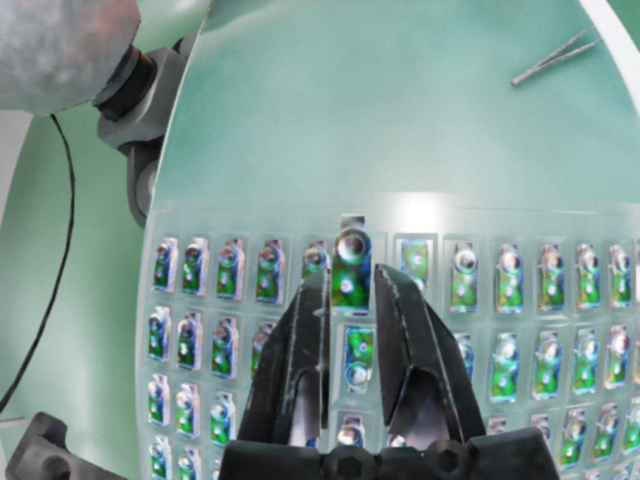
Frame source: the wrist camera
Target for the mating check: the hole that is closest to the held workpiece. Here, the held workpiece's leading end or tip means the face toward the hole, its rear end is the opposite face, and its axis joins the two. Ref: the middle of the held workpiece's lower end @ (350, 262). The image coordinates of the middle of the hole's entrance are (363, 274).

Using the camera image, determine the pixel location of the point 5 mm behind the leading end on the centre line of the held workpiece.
(351, 265)

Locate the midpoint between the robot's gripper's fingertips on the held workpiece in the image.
(351, 270)

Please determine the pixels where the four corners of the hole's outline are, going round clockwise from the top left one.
(343, 231), (388, 232), (384, 319), (338, 316)

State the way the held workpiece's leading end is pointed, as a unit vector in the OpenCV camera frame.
[0.04, -0.11, 0.99]

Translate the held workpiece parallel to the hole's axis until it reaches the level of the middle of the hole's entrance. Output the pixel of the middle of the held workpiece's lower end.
(363, 274)

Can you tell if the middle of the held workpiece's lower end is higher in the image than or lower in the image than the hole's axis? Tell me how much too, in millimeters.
0 mm

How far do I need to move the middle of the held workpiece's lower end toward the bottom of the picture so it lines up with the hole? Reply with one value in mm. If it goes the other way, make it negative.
0

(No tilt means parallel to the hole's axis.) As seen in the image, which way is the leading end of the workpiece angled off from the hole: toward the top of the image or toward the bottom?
top

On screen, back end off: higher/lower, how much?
Lower, 18.3°

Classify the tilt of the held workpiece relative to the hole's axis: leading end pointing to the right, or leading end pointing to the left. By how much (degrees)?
Left, 10.9°

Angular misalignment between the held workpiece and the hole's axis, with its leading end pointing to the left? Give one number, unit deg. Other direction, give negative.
10.9
